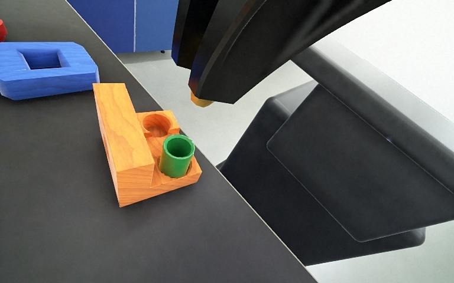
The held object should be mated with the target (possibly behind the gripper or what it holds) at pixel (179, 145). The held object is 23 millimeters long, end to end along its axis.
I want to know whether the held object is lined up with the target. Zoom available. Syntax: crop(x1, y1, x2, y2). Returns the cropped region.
crop(130, 80, 230, 180)
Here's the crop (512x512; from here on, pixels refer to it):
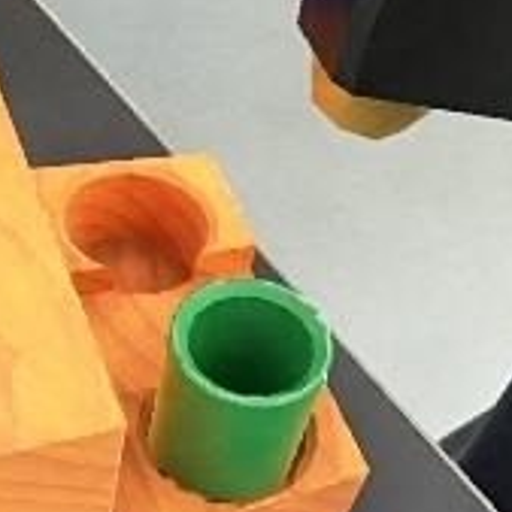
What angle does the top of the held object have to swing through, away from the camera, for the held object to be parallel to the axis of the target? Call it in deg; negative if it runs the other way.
-4
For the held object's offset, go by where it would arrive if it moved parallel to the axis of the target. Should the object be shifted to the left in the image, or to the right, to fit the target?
It should be shifted to the left.
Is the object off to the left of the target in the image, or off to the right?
It's off to the right.
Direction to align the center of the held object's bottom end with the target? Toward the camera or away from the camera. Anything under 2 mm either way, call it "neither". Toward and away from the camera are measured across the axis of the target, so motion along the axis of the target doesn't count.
neither
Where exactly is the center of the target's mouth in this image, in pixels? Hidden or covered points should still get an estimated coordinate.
(253, 338)
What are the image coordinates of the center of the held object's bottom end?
(354, 107)
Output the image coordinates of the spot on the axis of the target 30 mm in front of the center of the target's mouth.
(313, 137)
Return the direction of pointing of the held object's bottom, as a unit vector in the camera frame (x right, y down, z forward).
[-0.48, 0.63, 0.62]
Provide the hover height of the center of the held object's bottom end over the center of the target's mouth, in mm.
34.8 mm
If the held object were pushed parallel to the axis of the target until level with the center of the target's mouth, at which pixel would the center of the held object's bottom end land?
(276, 346)
